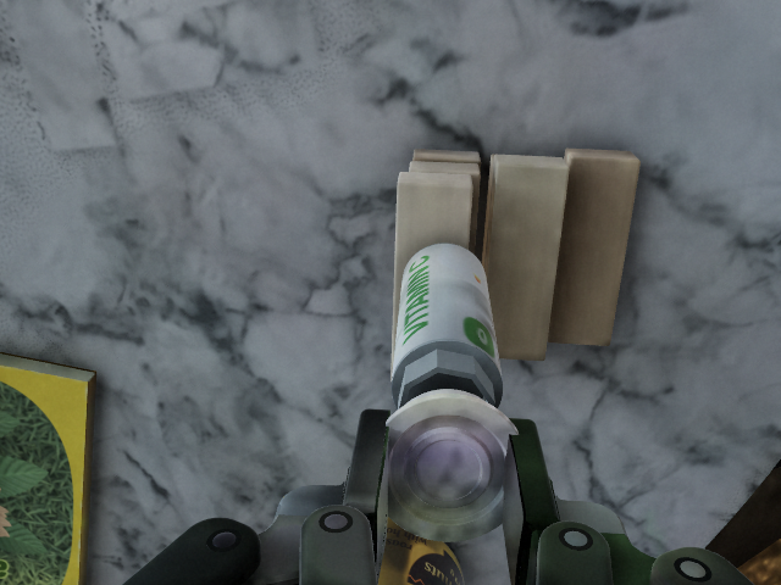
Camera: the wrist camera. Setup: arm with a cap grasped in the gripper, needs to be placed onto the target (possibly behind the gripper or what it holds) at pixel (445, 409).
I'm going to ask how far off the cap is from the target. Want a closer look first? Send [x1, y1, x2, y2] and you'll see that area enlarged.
[330, 330, 540, 540]
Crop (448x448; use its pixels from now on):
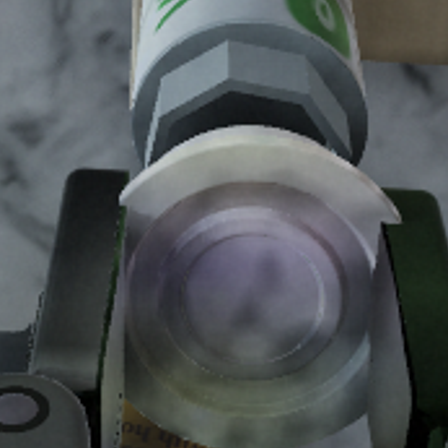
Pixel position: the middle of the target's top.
[246, 170]
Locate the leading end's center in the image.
[249, 245]
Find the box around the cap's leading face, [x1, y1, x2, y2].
[120, 123, 378, 363]
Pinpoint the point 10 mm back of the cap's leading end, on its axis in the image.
[251, 288]
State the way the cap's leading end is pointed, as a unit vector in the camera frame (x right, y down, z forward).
[0.05, -0.25, 0.97]
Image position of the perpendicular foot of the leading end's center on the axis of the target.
[247, 205]
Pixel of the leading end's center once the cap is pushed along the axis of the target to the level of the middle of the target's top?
[248, 209]
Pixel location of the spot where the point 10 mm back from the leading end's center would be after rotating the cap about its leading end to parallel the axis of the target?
[250, 300]
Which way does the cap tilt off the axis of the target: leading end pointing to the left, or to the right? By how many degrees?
1 deg left
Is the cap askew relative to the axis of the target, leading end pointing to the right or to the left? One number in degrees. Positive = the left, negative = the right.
1
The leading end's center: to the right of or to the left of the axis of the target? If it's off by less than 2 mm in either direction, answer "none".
none
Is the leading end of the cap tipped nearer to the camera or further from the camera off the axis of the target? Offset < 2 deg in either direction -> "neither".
Further
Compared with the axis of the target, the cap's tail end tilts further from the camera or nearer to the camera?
Nearer
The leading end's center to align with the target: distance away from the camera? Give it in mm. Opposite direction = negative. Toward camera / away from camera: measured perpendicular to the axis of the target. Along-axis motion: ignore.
-5.2
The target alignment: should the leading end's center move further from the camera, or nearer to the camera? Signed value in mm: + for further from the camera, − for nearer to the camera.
-5.2
